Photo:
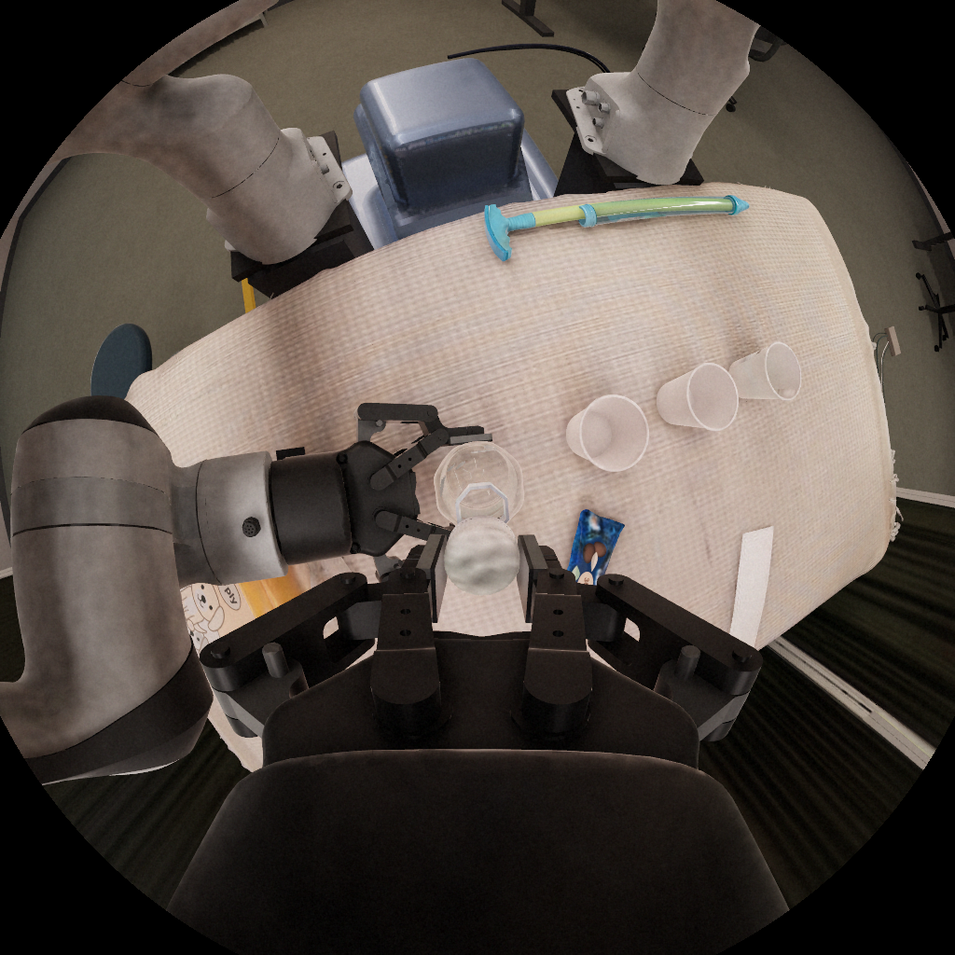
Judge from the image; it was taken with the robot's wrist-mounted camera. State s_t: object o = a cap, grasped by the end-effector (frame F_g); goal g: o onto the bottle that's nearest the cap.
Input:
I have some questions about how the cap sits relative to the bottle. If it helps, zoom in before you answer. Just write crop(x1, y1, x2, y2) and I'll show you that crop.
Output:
crop(370, 460, 580, 670)
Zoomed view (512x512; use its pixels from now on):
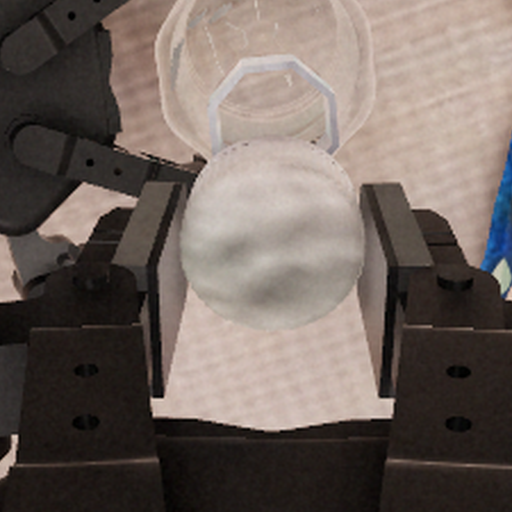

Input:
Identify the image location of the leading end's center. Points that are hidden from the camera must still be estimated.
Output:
(272, 216)

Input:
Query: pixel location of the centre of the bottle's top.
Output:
(273, 126)

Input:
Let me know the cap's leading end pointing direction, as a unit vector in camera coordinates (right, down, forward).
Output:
[0.02, -0.18, 0.98]

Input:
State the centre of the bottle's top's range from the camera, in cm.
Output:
17.1 cm

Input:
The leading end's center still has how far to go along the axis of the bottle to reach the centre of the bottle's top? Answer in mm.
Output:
Unclear when looking along the axis: about 0 to 18 mm. A side view would help.

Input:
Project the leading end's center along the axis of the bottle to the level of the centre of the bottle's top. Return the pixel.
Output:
(272, 203)

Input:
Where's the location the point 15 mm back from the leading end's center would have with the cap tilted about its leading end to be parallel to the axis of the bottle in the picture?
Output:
(274, 241)

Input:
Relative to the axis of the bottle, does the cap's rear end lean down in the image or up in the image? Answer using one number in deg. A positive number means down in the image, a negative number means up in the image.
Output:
5.1

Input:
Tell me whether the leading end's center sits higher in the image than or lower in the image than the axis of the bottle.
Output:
Lower

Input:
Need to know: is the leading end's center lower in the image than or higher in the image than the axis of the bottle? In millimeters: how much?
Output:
Lower, 15.1 mm
